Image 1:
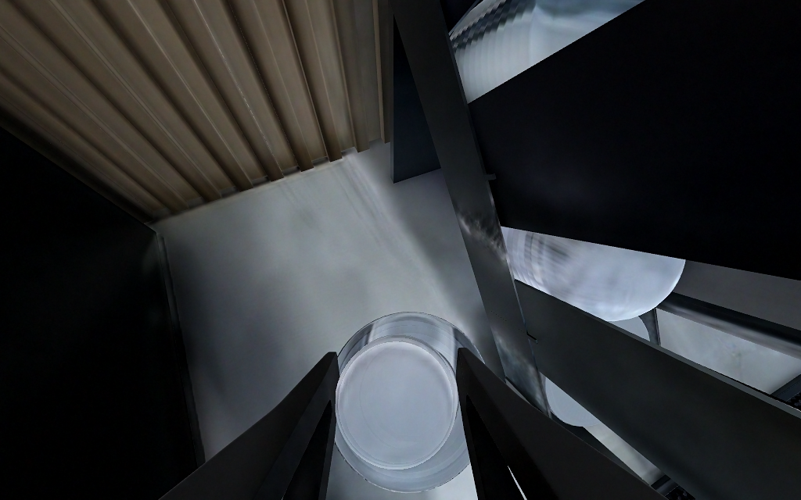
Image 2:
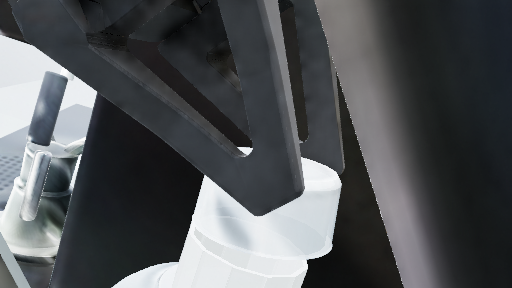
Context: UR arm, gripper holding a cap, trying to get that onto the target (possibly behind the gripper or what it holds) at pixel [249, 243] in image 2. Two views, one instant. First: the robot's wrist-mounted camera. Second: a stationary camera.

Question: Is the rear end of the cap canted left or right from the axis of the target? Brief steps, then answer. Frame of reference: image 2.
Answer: Leading end at (262, 229)
10 mm back along its center line: (269, 197)
If it were straight, that would be at (273, 198)
The difference has a component of 4.4 px left
At about 3.39 px/mm, that's 4.4 / 3.39 = 1.3 mm
Its rear end leans asin(1.3 / 10) = 7° that way, so its leading end points right
Final answer: Left
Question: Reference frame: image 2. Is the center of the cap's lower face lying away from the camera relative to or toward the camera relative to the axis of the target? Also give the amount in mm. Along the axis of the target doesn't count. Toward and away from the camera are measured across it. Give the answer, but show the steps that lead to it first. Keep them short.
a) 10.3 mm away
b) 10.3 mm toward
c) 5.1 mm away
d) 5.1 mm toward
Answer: Leading end at (262, 229), target at (249, 243)
Gap along the axis ≈ 3.7 mm
Pushed straight on, it lands at (258, 240)
Its miss has a component of 6.6 px away from the camera
Scale that way ≈ 1.3 px/mm
Offset = 6.6 / 1.3 = 5.1 mm
Final answer: c
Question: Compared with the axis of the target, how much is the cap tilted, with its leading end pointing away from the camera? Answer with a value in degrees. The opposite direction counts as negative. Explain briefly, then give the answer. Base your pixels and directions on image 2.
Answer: If it were straight, the cap would be seen about 69° from end-on
It's seen about 71° from end-on
Its rear end leans 71 - 69 = 2° away from the camera, so its leading end points toward the camera
Final answer: -2
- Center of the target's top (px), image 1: (411, 393)
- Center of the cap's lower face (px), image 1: (397, 391)
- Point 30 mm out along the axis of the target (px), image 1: (416, 393)
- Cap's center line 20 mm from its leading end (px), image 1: (399, 400)
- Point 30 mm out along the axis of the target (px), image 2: (282, 148)
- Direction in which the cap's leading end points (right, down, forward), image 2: [-0.19, 0.97, 0.17]
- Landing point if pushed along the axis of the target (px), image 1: (397, 391)
